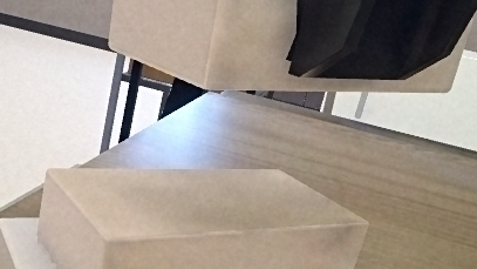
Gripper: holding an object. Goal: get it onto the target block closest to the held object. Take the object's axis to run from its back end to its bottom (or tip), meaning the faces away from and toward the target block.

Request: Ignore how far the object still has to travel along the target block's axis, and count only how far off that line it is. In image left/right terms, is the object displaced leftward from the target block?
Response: No

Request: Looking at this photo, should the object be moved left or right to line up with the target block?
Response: It should be moved left.

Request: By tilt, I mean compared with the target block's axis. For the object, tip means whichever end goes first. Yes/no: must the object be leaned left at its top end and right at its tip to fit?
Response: no

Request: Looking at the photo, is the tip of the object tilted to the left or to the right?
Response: To the right.

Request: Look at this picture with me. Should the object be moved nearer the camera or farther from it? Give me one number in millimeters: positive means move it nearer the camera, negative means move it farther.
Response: +4 mm
